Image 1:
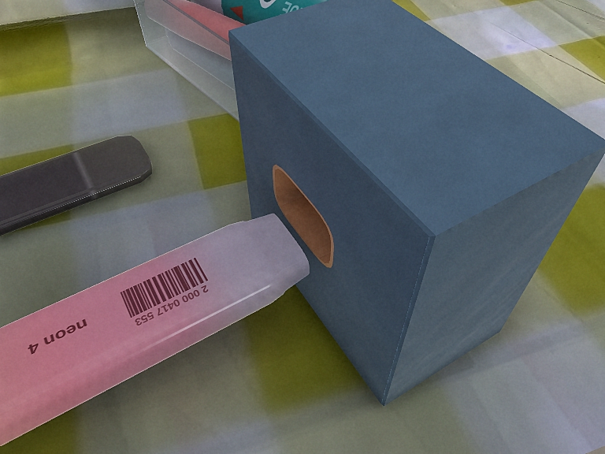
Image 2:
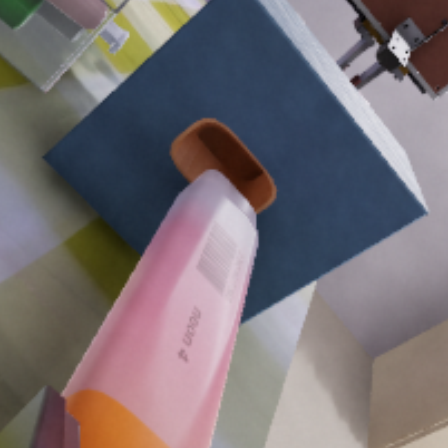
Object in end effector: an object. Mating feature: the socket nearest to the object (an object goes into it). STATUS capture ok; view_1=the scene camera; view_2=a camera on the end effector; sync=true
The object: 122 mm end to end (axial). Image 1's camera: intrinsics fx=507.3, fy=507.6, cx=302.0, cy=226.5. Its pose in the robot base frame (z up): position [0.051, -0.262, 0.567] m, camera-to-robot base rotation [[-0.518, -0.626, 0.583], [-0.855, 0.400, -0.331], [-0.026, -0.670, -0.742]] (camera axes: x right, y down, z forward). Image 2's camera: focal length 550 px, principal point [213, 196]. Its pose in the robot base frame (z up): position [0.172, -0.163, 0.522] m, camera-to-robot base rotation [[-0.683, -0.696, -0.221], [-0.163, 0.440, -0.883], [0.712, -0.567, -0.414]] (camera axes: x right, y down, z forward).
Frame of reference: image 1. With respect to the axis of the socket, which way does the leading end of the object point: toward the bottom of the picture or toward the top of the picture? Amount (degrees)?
1° up
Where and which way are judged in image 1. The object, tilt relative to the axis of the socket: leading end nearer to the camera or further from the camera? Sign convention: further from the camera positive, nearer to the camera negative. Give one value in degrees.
-2
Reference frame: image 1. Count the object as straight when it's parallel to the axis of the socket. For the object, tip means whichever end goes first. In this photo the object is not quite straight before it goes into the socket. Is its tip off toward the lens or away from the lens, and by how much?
Toward the lens, 2°
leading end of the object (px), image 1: [290, 243]
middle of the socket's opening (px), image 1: [301, 215]
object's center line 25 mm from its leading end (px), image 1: [210, 282]
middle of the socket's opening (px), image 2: [223, 172]
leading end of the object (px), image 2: [225, 200]
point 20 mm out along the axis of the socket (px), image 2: [212, 202]
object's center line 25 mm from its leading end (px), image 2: [207, 245]
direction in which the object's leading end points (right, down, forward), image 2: [0.20, -0.45, 0.87]
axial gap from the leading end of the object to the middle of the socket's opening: 6.9 mm
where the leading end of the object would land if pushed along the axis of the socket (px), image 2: [229, 190]
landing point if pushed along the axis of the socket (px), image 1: [311, 233]
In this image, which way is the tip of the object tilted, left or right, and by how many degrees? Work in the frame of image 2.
Right, 2 degrees
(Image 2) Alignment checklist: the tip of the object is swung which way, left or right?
right
